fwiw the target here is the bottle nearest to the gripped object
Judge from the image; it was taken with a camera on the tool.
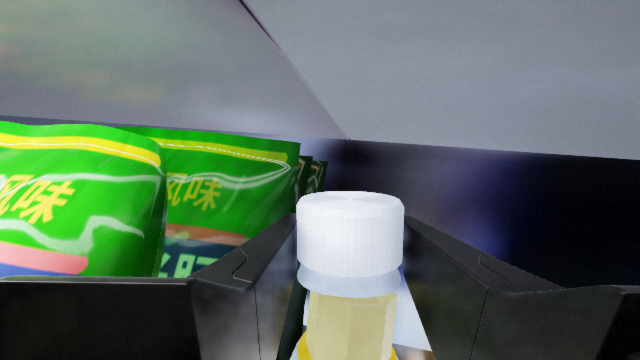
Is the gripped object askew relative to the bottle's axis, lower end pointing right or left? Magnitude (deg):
Right, 4 degrees

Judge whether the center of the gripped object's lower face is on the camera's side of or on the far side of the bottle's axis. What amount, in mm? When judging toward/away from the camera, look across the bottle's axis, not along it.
Camera's side, 2.7 mm

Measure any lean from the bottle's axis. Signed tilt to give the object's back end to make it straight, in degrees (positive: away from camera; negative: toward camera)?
+7°

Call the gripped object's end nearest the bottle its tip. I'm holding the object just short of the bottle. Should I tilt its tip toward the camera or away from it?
Toward the camera.

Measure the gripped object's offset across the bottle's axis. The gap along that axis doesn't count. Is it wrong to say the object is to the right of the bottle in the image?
Yes

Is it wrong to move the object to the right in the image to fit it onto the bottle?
No
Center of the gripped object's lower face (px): [348, 271]
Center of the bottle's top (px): [353, 287]
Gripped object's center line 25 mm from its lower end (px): [349, 202]
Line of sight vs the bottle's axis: 70 degrees
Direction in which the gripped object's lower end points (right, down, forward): [0.00, 0.99, 0.12]
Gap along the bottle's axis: 6.6 mm
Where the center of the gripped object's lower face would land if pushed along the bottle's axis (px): [346, 289]
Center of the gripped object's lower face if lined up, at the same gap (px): [354, 269]
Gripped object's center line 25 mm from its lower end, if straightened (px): [355, 201]
